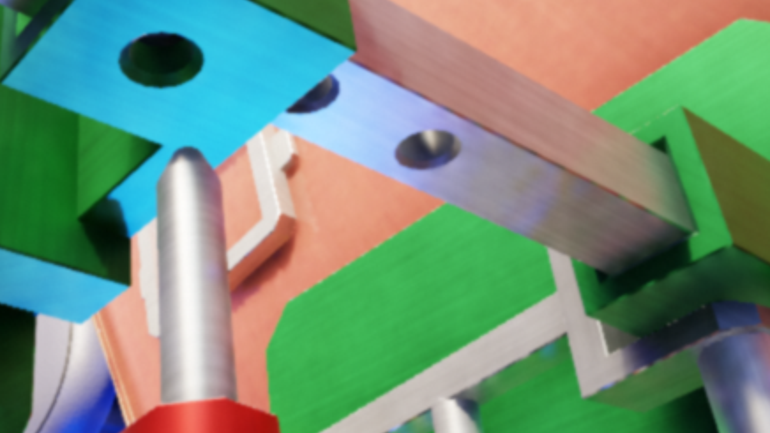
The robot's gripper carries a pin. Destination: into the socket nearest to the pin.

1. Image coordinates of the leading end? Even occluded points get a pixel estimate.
[187, 154]
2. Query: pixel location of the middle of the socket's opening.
[161, 59]
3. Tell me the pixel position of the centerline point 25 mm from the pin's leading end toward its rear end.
[199, 391]
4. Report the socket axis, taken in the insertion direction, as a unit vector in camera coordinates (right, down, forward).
[-0.07, -0.80, 0.59]
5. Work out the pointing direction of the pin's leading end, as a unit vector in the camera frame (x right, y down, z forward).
[-0.06, -0.73, 0.68]
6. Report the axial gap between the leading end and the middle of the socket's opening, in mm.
12.3 mm
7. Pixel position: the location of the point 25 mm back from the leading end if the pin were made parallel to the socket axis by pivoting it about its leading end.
[201, 407]
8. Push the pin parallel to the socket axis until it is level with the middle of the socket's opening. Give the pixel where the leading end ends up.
[181, 54]
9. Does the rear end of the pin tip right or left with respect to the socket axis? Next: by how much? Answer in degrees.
0°
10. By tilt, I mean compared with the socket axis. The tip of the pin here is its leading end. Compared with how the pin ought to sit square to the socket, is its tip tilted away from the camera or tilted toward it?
Away from the camera
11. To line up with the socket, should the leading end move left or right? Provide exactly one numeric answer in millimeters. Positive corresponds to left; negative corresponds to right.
2.1
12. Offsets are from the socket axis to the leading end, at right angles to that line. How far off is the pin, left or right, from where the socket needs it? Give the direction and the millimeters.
2.1 mm right
